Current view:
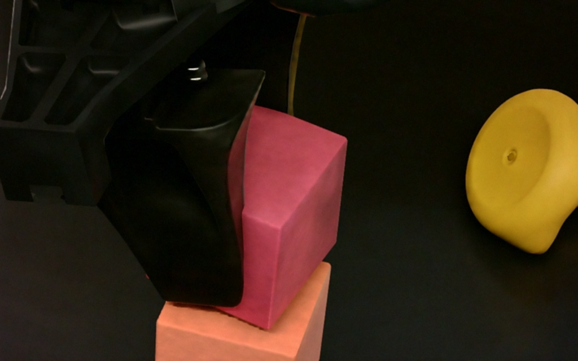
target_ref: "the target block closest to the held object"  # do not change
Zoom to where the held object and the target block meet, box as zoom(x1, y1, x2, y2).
zoom(30, 11, 380, 361)
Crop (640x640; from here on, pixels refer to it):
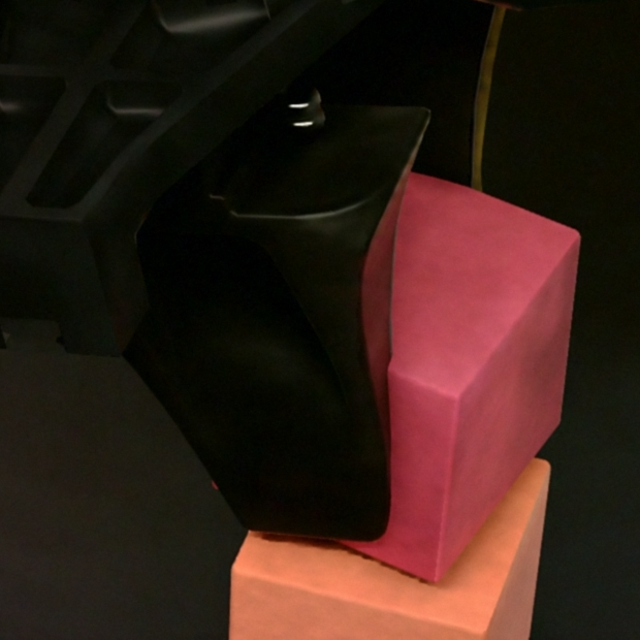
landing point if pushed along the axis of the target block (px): (387, 469)
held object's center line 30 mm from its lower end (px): (399, 291)
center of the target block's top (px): (394, 512)

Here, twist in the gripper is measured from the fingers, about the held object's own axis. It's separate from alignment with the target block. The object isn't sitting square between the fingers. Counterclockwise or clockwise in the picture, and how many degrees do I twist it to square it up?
Counterclockwise, 12°

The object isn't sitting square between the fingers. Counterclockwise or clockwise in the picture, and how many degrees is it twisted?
Clockwise, 12°

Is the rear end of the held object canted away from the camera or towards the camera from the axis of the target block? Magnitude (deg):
0°

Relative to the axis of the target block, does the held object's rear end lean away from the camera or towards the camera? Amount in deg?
0°
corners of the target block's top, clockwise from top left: (307, 397), (554, 458), (487, 635), (228, 569)

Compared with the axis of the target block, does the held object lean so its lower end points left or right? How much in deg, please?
right, 1°

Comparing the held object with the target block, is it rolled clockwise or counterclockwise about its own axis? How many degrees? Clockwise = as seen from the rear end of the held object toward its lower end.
clockwise, 13°

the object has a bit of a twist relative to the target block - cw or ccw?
cw
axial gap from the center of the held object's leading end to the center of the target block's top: 2.5 mm
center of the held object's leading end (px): (388, 456)

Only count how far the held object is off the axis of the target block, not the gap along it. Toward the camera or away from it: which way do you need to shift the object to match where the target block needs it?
Toward
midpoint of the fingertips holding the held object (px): (364, 428)
